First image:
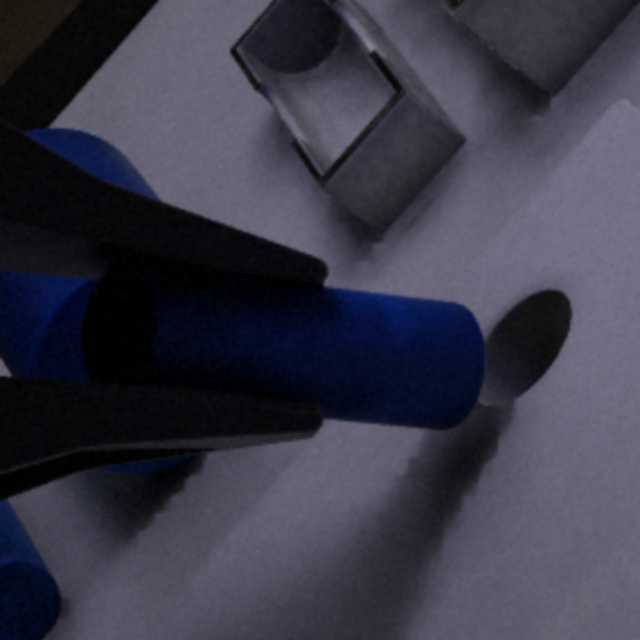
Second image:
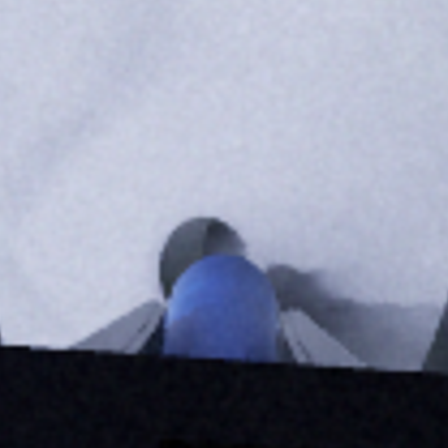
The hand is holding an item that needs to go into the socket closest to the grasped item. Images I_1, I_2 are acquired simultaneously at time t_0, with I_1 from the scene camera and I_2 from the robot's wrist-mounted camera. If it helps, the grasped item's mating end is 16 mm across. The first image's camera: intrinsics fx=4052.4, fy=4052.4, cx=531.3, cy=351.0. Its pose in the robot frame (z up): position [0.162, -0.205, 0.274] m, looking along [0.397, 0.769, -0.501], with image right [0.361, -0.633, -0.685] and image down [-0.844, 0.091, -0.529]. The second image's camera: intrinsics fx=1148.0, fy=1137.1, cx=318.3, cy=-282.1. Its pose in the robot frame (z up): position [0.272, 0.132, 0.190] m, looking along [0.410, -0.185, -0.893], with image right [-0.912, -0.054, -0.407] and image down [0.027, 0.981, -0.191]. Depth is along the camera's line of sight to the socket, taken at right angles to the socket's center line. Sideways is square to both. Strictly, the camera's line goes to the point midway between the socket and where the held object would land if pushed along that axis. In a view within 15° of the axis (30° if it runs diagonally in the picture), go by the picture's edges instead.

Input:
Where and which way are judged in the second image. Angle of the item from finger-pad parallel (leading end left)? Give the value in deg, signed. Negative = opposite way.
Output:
0
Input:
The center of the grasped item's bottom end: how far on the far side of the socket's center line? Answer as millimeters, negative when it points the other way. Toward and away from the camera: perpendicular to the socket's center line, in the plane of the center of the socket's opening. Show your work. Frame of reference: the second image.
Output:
The second image: leading end at [223, 310], socket at [205, 275]
The first image: leading end at [449, 366], socket at [520, 346]
Let g be the gap along the axis, d the offset away from the second image's camera, and s the offset downward in the second image
s ≈ 5.5 mm
In the second image it looks -0.6 mm out along the axis: 0.53 g + 0.85 d - 0.02 s = -0.6
In the first image it looks 5.5 mm out along the axis: 0.87 g + 0.43 d + 0.26 s = 5.5
Solving: g = 7.2 mm, d = -5.0 mm
Answer: -5.0
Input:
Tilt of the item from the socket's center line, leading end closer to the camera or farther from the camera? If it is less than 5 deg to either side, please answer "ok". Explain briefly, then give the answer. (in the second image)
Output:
Leading end at [223, 310]
10 mm back along its center line: [220, 335]
If it were straight, that would be at [188, 329]
The difference has a component of 23.3 px closer to the camera
At about 6.28 px/mm, that's 23.3 / 6.28 = 3.7 mm
Its back end leans asin(3.7 / 10) = 22° that way, so its leading end points farther from the camera
Answer: Farther
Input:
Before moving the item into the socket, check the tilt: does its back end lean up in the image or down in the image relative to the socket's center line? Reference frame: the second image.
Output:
Down
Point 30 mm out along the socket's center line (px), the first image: [351, 216]
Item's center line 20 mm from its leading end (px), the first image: [317, 352]
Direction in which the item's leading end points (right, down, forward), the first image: [0.79, 0.09, 0.61]
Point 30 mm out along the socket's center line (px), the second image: [93, 330]
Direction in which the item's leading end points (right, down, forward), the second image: [-0.05, 0.16, 0.99]
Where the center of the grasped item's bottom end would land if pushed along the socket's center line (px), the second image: [245, 297]
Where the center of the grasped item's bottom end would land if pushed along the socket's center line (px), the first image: [489, 396]
